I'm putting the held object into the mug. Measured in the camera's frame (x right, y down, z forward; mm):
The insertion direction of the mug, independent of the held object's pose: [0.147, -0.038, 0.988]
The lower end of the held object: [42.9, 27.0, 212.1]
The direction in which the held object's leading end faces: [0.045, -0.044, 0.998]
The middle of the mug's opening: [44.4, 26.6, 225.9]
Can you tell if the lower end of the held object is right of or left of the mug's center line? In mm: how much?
0.6 mm right
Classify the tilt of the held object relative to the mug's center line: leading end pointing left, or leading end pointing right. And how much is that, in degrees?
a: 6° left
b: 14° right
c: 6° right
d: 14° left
a
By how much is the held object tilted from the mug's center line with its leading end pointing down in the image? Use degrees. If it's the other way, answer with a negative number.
0
